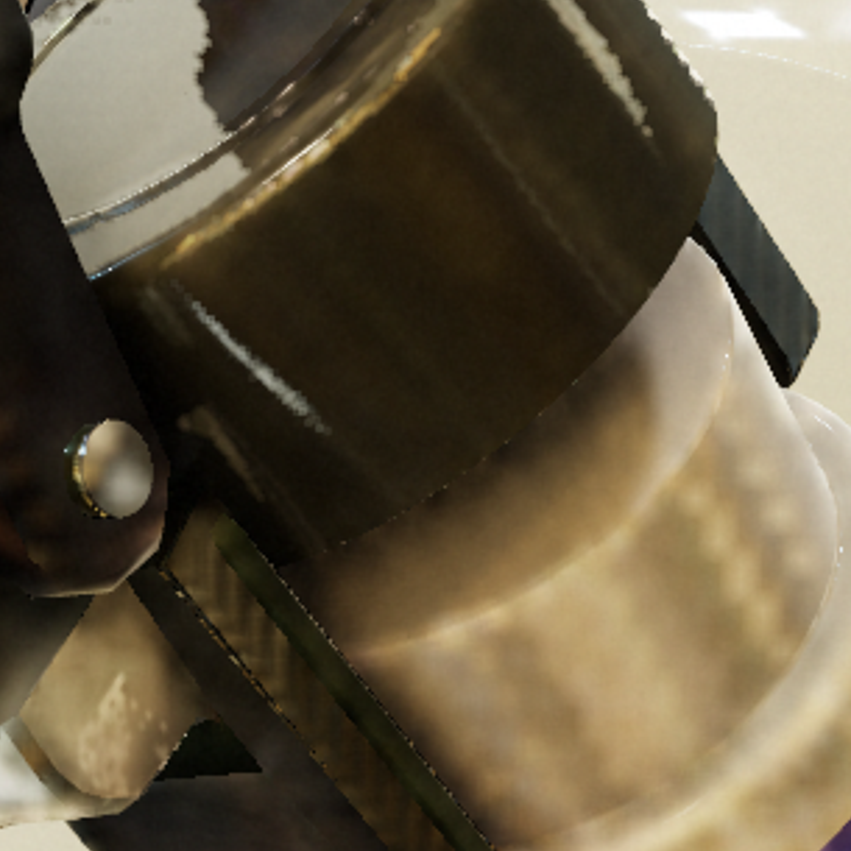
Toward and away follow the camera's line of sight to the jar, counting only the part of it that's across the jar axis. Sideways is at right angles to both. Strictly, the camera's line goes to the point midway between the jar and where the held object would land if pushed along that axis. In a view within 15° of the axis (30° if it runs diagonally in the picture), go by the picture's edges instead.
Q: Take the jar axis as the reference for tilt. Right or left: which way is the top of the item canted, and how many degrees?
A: Left, 8 degrees
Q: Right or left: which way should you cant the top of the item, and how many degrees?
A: Right, 8 degrees
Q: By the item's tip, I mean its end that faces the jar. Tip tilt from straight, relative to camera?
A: 9° toward the camera.
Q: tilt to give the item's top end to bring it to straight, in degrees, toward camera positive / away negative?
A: +9°
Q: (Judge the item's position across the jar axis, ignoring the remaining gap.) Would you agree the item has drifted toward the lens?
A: No
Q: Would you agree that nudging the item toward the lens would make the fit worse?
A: No
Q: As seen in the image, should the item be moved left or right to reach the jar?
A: Left
